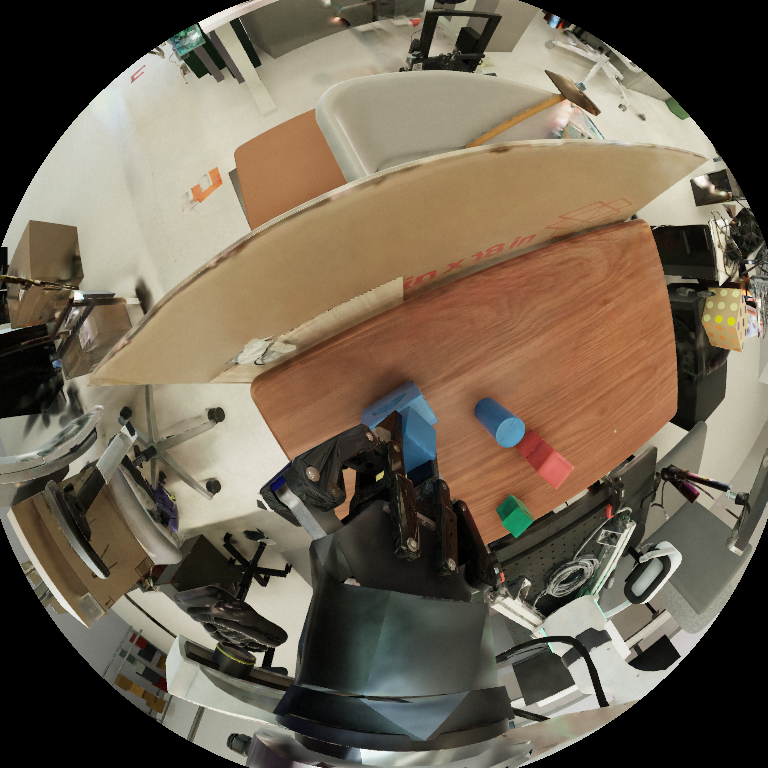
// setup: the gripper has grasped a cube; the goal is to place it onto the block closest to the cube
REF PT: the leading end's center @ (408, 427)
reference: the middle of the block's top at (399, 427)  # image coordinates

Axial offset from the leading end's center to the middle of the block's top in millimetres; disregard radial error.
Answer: 25.7 mm
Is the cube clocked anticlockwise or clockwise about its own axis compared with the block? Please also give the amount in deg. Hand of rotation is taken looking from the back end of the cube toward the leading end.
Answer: 12 degrees anticlockwise
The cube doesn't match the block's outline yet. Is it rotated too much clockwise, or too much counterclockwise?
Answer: It's rotated too much counterclockwise.
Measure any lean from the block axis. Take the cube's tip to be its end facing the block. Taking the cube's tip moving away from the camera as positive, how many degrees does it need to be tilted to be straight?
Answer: 15°
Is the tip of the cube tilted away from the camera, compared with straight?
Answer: No
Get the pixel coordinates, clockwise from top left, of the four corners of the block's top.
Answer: (358, 432), (421, 393), (439, 421), (378, 458)
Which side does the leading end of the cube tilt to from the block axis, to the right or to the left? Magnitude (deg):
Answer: 15 degrees right
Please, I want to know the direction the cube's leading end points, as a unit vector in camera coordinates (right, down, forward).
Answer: [0.16, -0.52, 0.84]
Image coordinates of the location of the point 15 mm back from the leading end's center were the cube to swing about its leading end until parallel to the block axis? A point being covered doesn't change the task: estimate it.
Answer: (410, 436)
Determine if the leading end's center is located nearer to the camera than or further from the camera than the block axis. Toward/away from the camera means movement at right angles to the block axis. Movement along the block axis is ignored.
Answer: nearer
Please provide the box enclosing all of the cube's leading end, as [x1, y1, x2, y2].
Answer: [379, 404, 436, 448]
